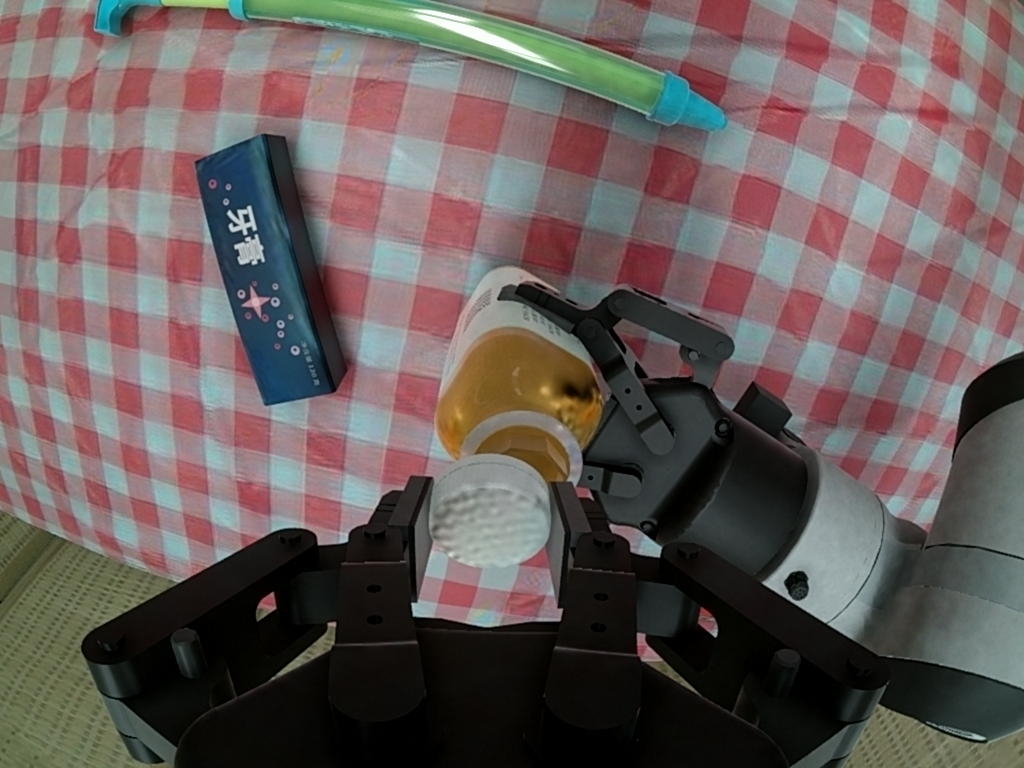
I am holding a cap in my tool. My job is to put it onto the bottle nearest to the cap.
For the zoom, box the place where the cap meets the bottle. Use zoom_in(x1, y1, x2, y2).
zoom_in(360, 320, 640, 600)
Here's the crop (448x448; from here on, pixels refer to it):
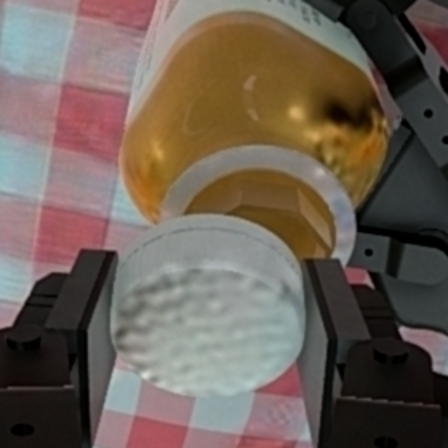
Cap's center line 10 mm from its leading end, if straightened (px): (207,320)
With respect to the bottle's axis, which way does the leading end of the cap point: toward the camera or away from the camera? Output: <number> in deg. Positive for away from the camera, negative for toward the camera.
-5.1
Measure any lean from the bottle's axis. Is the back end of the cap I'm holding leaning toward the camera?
No.
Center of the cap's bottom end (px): (208,287)
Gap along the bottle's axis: 9.7 mm
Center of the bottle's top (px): (258,266)
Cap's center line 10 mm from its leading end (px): (207,324)
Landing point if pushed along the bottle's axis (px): (209,258)
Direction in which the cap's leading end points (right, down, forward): [-0.01, -0.50, 0.87]
